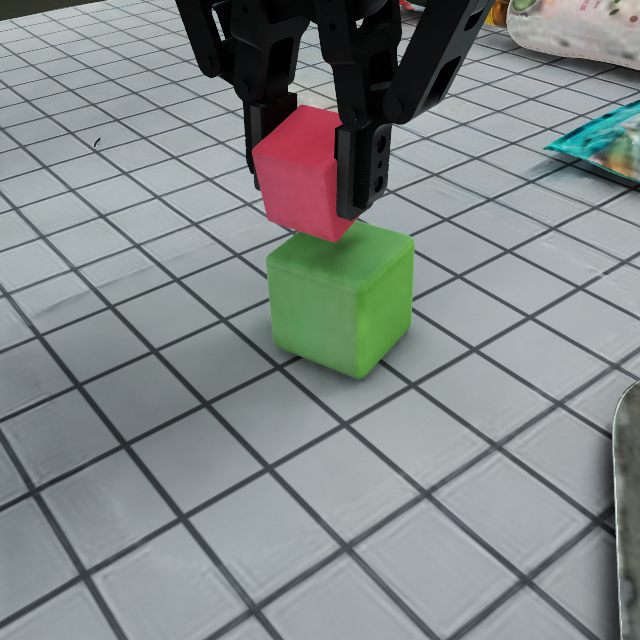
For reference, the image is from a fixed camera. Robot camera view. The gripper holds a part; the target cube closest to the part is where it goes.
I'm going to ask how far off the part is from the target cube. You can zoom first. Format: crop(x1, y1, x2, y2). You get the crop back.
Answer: crop(150, 60, 420, 330)
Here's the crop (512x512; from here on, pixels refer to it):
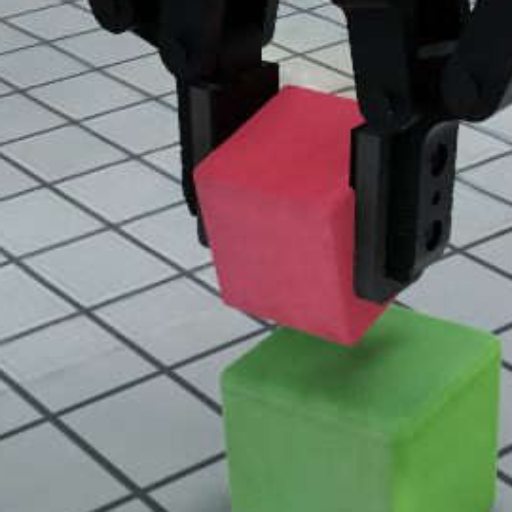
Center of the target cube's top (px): (361, 350)
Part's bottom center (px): (329, 280)
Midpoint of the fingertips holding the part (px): (312, 234)
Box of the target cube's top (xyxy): [217, 283, 502, 428]
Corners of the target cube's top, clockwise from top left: (217, 369), (331, 283), (502, 332), (397, 428)
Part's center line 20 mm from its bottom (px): (317, 206)
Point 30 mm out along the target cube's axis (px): (358, 230)
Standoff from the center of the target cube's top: 16.8 mm
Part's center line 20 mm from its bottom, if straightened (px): (326, 197)
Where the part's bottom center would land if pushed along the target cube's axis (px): (332, 345)
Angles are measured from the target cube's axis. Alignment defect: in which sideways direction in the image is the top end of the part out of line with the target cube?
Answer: Left
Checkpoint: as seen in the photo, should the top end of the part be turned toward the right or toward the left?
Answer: right
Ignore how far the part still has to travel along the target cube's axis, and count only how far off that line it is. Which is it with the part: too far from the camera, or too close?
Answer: Too far from the camera, 2.8 mm.
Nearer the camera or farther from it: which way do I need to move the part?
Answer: Nearer the camera.
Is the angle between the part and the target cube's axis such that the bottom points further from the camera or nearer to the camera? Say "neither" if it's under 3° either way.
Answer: Further
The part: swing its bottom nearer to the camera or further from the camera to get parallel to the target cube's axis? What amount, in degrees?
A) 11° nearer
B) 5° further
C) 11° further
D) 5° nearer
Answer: A
